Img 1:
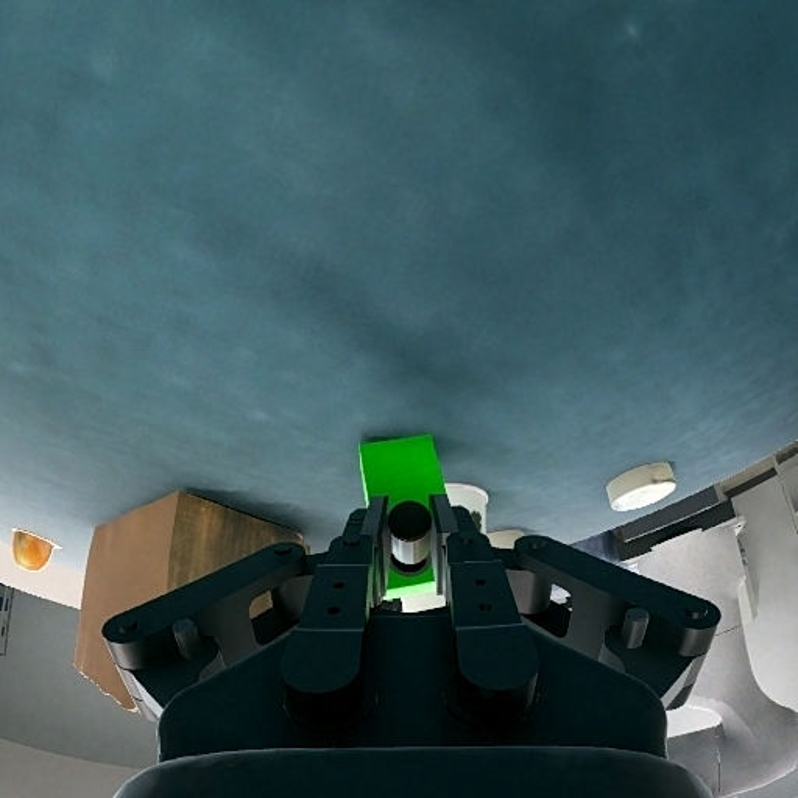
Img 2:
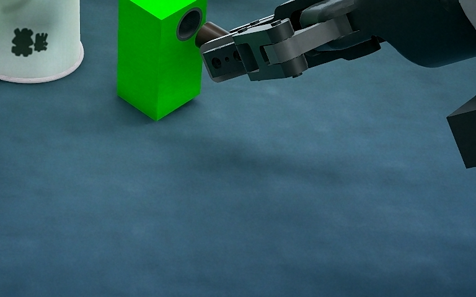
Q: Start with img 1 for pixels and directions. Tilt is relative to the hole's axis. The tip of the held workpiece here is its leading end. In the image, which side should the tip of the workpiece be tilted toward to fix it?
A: Left

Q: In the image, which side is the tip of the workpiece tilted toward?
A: Right

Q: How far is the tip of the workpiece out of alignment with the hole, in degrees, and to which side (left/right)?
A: 4 degrees, right
